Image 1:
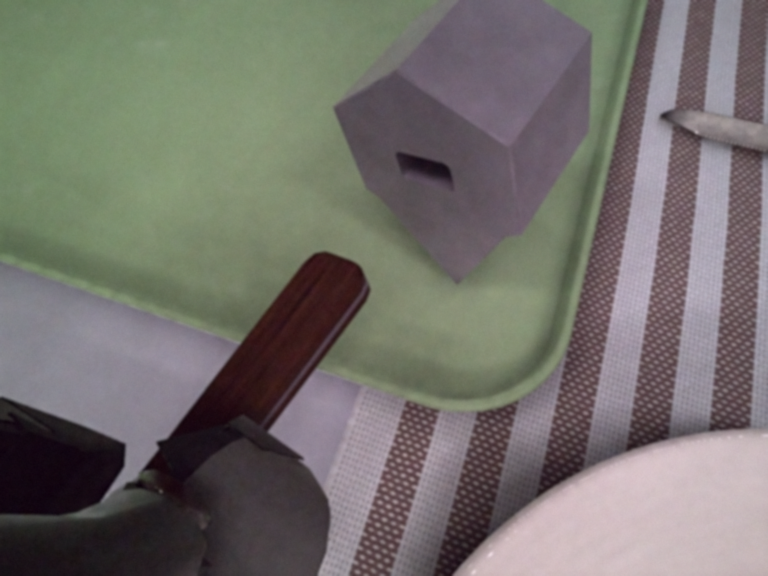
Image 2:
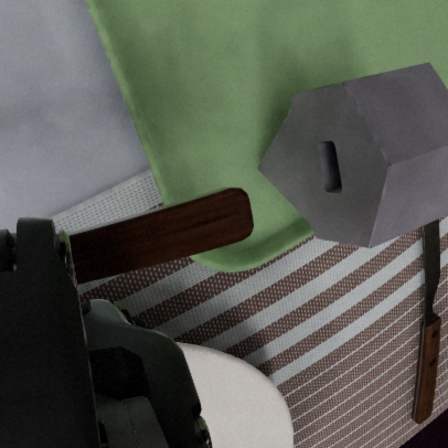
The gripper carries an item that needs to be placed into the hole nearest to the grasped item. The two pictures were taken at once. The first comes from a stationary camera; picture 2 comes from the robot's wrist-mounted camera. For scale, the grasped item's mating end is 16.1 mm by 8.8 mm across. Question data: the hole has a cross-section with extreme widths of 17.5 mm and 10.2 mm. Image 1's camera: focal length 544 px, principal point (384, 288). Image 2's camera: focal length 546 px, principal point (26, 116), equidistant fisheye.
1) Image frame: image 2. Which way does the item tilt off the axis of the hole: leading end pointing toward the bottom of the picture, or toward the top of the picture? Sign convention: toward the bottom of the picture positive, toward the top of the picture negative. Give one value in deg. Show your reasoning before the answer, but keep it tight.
Leading end at (246, 209)
50 mm back along its center line: (85, 254)
If it were straight, that would be at (84, 250)
The difference has a component of 3.8 px toward the bottom of the picture
At about 3.61 px/mm, that's 3.8 / 3.61 = 1.1 mm
Its rear end leans asin(1.1 / 50) = 1° that way, so its leading end points toward the top of the picture
=> -1

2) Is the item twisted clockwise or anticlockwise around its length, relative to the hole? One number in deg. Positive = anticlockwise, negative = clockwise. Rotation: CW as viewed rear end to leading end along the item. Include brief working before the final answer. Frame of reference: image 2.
Across its leading end, its midline runs from (242, 187) to (250, 231)
Matched to the hole, that would run from (242, 187) to (250, 231)
So it's rolled about 0°
=> 0

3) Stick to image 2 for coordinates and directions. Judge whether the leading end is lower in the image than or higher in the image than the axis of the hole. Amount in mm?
lower, 5.4 mm

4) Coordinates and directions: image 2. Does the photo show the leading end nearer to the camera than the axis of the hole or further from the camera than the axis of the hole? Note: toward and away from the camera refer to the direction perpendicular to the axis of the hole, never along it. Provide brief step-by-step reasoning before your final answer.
Image 2: leading end at (246, 209), hole at (329, 167)
Image 1: leading end at (347, 265), hole at (424, 171)
Let g be the gap along the axis, d the offset away from image 2's camera, and s the offset downward in image 2
s ≈ 5.4 mm
In image 2 it looks 27.3 mm out along the axis: 0.81 g + 0.58 d - 0.01 s = 27.3
In image 1 it looks -0.7 mm across the axis (right is positive): 0.74 d + 0.67 s = -0.7
Solving: g = 37.9 mm, d = -5.8 mm
=> nearer
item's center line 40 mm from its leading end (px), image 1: (235, 413)
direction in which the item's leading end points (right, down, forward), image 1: [0.54, -0.76, 0.37]
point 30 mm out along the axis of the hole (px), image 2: (255, 188)
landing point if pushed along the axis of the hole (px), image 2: (343, 180)
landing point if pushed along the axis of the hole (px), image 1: (433, 156)
